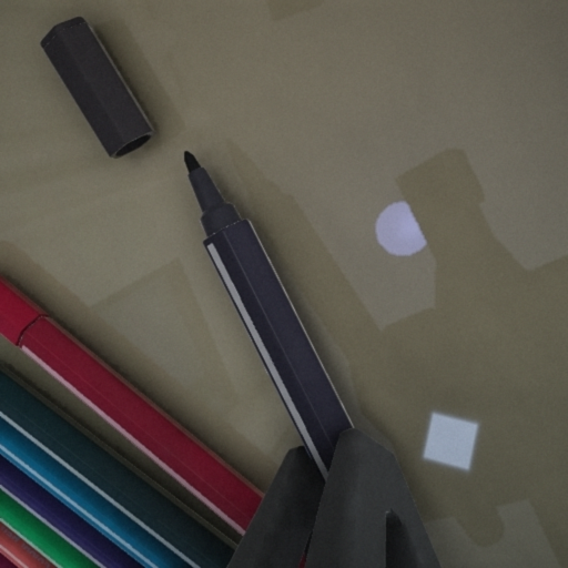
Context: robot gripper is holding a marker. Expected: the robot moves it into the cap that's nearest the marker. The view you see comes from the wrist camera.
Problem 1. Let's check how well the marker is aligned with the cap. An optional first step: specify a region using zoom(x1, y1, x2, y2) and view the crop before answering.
zoom(10, 0, 350, 340)
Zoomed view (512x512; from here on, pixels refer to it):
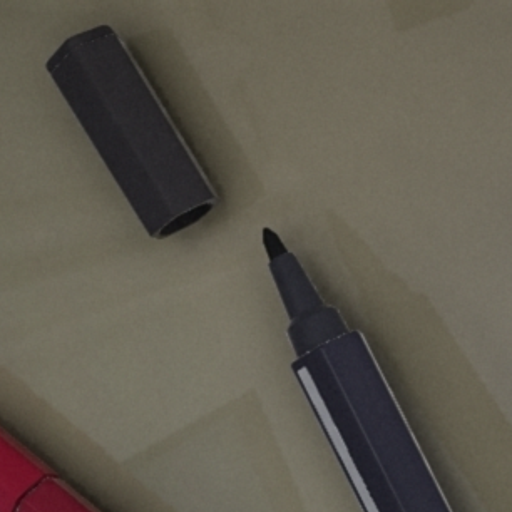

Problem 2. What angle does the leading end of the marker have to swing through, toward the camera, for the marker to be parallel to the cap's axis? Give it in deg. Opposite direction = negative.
6

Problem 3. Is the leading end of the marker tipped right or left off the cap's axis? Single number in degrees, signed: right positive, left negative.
5

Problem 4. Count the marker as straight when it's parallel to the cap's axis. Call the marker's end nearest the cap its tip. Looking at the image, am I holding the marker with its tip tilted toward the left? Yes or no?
No

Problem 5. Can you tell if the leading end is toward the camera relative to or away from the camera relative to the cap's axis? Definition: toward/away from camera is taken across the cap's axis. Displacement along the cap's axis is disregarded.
Toward

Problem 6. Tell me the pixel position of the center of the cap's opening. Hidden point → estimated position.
(186, 219)

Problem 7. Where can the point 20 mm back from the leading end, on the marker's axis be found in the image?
(334, 364)

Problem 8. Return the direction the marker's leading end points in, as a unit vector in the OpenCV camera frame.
[-0.45, -0.89, 0.01]

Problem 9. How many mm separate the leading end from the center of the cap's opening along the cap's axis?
7.6 mm

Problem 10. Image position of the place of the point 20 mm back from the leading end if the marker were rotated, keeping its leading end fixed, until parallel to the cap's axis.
(344, 359)

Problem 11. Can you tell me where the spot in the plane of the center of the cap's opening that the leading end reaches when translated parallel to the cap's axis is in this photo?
(233, 175)
